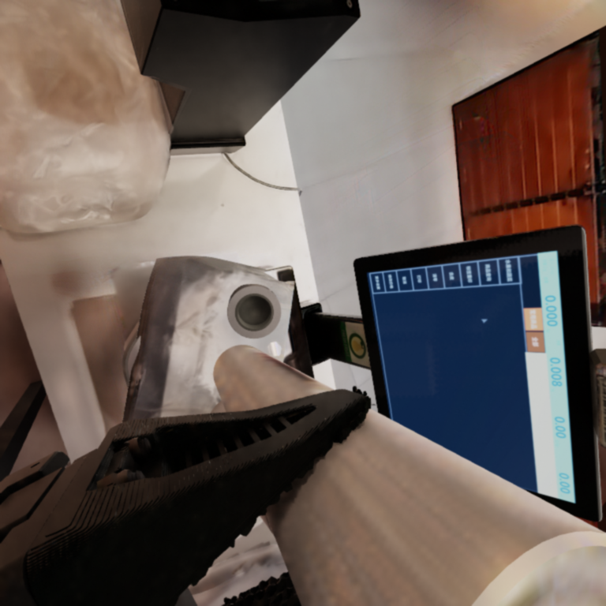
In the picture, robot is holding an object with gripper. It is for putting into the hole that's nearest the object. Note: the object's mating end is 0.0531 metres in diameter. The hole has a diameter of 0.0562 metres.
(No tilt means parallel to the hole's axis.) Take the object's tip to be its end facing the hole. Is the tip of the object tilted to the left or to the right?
The tip is tilted to the left.
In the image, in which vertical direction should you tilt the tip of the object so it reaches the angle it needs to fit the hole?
Up
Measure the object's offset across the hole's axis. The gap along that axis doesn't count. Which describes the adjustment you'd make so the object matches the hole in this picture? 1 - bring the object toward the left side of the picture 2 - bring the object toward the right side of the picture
2
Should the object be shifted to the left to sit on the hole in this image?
No
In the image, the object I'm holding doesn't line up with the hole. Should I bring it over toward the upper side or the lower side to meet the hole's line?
upper
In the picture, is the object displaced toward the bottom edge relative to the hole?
Yes
